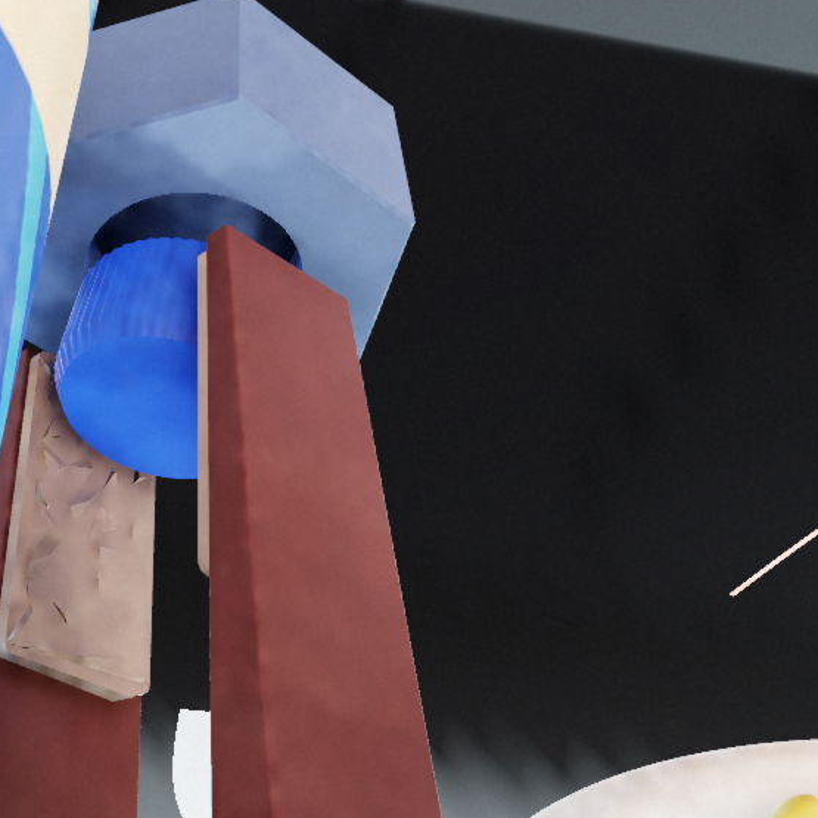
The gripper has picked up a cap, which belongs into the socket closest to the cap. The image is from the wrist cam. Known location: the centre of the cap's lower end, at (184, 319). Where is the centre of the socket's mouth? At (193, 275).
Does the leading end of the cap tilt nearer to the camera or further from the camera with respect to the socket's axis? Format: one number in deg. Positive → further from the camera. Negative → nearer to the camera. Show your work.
Leading end at (184, 319)
10 mm back along its center line: (171, 374)
If it were straight, that would be at (181, 376)
The difference has a component of 0.3 px nearer to the camera
At about 5.04 px/mm, that's 0.3 / 5.04 = 0.1 mm
Its rear end leans asin(0.1 / 10) = 1° that way, so its leading end points further from the camera
So: 1

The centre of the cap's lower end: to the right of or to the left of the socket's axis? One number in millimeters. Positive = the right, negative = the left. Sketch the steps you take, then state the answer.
Leading end at (184, 319), socket at (193, 275)
Gap along the axis ≈ 5.5 mm
Pushed straight in, it lands at (186, 290)
Its miss has a component of 6.3 px to the left
Scale that way ≈ 6.98 px/mm
Offset = 6.3 / 6.98 = 0.9 mm
So: -0.9

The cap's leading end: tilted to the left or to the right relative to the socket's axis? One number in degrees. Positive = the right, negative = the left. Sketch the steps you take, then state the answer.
Leading end at (184, 319)
10 mm back along its center line: (171, 374)
If it were straight, that would be at (181, 376)
The difference has a component of 9.5 px to the left
At about 7.57 px/mm, that's 9.5 / 7.57 = 1.3 mm
Its rear end leans asin(1.3 / 10) = 7° that way, so its leading end points to the right
So: 7
